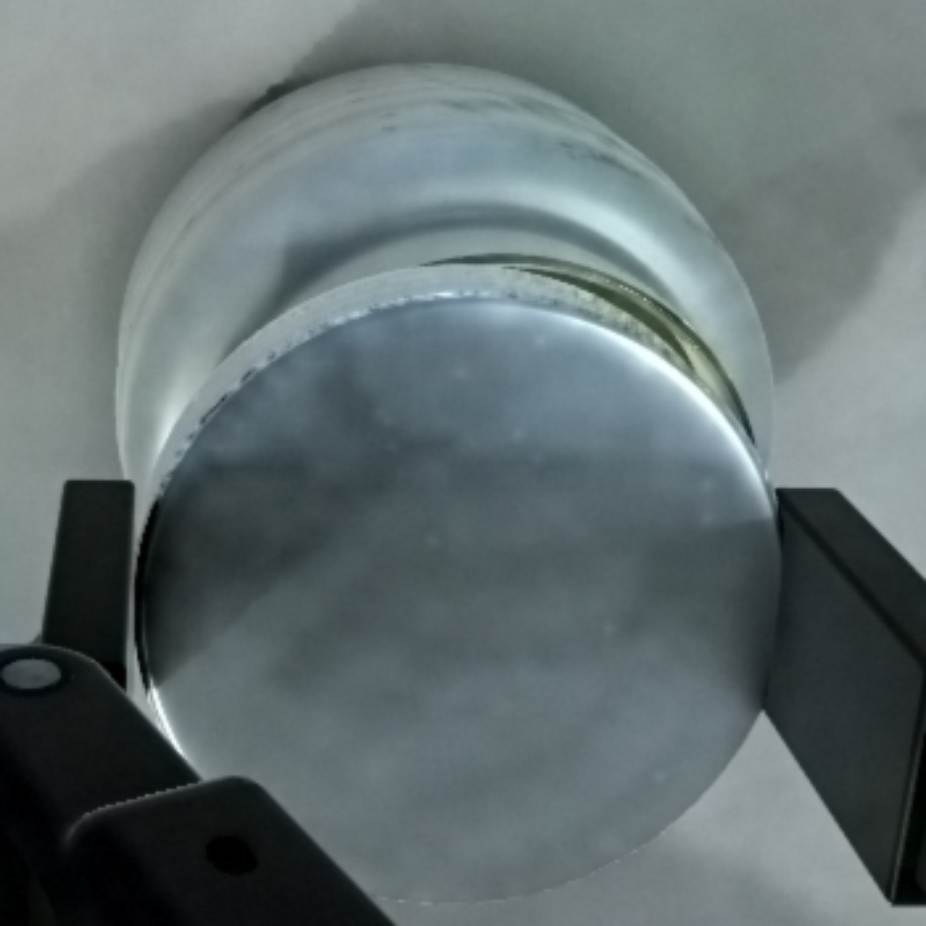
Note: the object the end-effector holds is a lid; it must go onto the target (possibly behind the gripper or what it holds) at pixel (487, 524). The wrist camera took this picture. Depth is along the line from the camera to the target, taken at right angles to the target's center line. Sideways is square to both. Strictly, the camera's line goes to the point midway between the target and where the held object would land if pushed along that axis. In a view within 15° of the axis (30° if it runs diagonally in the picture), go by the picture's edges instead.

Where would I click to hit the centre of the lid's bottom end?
(445, 566)
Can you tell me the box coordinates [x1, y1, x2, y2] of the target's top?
[208, 253, 759, 767]
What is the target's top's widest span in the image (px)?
559
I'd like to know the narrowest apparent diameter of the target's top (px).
498
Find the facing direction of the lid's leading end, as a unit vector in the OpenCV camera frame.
[-0.02, -0.25, 0.97]
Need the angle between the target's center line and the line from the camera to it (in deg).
26
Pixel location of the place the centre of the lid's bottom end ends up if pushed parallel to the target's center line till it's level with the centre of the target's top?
(437, 546)
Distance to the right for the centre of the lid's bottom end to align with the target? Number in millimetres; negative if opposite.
5.7
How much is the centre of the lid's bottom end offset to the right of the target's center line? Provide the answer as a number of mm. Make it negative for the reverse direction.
-5.7
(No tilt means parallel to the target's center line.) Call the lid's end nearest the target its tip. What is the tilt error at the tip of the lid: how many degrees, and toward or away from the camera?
4° away from the camera
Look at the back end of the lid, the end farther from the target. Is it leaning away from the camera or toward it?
Toward it
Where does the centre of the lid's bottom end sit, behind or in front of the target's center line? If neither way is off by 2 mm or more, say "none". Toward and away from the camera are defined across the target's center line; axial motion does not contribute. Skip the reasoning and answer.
none
